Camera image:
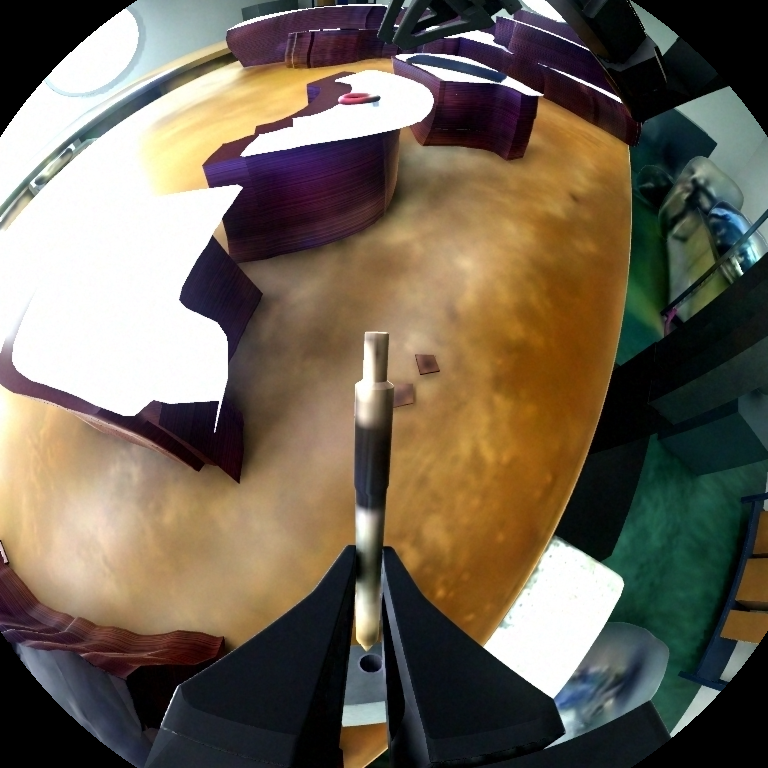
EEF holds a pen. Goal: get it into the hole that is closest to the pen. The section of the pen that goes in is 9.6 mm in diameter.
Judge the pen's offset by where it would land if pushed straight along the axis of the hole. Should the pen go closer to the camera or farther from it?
Closer
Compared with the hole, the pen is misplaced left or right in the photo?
Left
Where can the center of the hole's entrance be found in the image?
[371, 663]
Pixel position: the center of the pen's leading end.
[366, 650]
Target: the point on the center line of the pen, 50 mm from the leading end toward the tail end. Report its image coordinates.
[368, 588]
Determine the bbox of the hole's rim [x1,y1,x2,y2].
[359, 654, 382, 672]
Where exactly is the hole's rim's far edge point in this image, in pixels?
[371, 654]
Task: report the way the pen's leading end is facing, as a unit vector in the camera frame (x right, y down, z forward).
[-0.04, 0.97, 0.22]
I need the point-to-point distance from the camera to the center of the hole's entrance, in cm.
16.2 cm
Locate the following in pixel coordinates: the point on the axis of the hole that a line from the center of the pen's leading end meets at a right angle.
[371, 661]
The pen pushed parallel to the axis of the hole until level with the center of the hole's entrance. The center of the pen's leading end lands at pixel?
[366, 652]
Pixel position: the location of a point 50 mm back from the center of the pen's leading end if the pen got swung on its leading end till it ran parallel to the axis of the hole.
[366, 588]
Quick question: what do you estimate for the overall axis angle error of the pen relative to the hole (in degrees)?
1°
